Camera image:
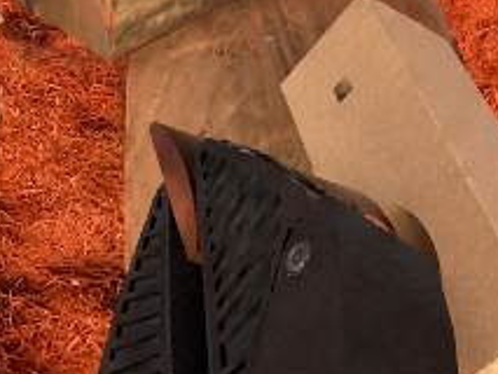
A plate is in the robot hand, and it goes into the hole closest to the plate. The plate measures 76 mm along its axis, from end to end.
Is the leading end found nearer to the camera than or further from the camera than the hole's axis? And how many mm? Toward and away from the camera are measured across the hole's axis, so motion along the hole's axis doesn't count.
Further, 1.8 mm
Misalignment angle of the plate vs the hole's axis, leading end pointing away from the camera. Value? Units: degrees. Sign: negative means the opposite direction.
9
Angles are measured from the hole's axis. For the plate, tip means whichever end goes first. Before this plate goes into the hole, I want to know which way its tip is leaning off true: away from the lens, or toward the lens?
Away from the lens
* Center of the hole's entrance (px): [418, 248]
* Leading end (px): [387, 237]
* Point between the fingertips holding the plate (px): [232, 197]
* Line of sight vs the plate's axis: 36°
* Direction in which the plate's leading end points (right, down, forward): [0.59, 0.19, 0.78]
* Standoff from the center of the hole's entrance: 11.3 mm
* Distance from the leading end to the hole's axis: 2.0 mm
